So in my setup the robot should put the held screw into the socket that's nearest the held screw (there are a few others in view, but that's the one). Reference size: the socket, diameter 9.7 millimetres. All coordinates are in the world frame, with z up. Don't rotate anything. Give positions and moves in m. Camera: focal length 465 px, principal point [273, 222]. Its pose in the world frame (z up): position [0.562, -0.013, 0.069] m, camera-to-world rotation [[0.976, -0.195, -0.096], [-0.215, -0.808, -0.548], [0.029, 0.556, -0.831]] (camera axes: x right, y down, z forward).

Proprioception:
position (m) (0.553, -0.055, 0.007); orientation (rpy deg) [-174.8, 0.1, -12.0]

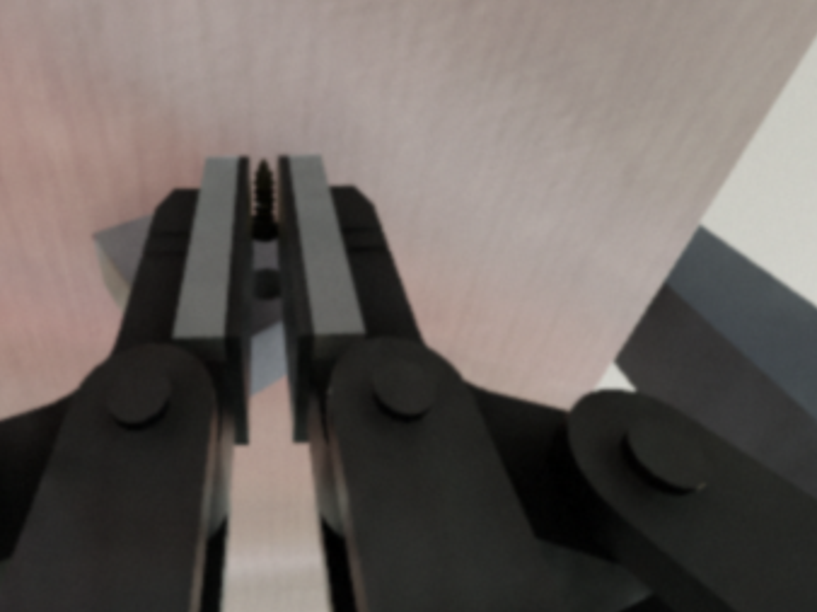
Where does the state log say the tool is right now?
(0.553, -0.055, 0.007)

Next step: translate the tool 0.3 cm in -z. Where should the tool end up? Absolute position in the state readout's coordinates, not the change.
(0.553, -0.055, 0.004)

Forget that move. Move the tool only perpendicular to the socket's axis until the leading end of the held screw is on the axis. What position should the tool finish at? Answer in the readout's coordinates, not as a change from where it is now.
(0.553, -0.055, 0.002)
